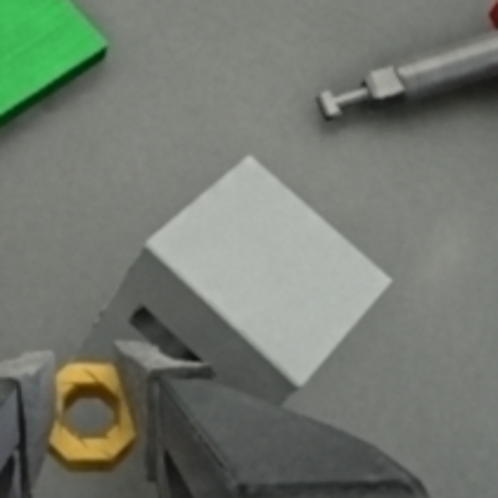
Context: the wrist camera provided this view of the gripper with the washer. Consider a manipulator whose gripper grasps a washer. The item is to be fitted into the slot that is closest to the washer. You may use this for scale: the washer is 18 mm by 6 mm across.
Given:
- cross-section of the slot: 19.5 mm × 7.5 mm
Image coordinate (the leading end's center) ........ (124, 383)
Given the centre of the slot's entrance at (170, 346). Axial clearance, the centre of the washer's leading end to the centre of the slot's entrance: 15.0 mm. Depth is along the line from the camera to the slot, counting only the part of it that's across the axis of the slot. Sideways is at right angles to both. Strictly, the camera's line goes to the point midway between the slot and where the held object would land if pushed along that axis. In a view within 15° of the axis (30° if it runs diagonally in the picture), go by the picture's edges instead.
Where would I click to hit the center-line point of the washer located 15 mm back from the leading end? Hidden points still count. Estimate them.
(65, 440)

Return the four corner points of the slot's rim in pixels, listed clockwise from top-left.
(140, 302), (216, 374), (200, 391), (127, 320)

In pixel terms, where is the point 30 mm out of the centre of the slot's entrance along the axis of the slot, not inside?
(68, 445)

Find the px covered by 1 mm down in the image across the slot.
5.3

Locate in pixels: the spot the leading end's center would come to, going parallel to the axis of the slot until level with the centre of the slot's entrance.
(173, 335)

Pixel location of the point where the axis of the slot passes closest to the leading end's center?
(122, 393)

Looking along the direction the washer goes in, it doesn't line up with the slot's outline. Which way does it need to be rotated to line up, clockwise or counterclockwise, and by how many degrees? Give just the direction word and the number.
clockwise 12

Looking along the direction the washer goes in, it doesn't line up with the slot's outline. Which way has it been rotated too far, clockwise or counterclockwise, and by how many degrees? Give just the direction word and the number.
counterclockwise 12

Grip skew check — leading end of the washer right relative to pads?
yes

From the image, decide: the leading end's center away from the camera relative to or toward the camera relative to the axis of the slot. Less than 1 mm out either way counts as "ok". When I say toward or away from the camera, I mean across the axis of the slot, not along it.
toward

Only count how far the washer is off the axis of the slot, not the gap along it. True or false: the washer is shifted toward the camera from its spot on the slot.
True

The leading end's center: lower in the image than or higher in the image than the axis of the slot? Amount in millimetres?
higher, 1.1 mm

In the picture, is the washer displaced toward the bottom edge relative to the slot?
No

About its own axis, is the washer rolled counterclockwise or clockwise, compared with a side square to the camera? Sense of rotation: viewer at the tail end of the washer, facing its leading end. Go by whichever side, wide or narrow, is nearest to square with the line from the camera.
counterclockwise

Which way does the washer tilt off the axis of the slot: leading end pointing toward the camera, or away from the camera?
toward

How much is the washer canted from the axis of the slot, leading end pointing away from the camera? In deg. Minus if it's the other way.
-13
